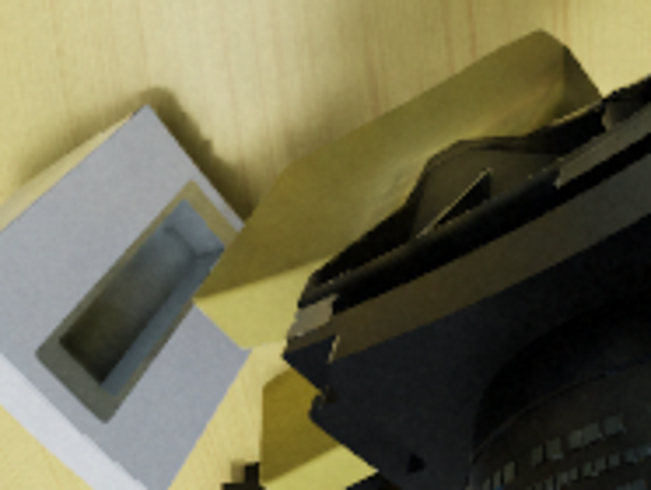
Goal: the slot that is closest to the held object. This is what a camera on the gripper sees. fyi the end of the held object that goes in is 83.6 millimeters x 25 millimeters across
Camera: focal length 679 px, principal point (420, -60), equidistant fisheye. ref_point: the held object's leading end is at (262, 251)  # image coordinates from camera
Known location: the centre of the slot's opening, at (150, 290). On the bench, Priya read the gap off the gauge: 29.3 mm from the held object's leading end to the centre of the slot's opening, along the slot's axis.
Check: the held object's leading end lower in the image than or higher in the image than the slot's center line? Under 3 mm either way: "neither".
neither

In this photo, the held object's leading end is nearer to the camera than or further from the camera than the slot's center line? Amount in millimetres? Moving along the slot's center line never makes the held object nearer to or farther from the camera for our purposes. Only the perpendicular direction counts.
Further, 33.9 mm

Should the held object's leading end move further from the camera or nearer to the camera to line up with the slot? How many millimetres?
Nearer, 33.9 mm

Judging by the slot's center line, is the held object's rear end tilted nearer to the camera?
Yes

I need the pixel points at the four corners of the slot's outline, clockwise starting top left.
(184, 197), (226, 247), (114, 398), (57, 341)

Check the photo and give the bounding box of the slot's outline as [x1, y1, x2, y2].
[57, 197, 226, 398]

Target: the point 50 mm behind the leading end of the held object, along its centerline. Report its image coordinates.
(357, 212)

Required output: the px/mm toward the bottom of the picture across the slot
2.7

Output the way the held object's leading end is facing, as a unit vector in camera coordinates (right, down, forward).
[-0.76, 0.52, 0.39]

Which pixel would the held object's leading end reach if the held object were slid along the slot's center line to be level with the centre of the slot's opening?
(214, 267)

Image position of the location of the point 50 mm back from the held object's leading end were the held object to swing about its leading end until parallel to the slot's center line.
(362, 213)

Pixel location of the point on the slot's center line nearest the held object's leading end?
(197, 276)
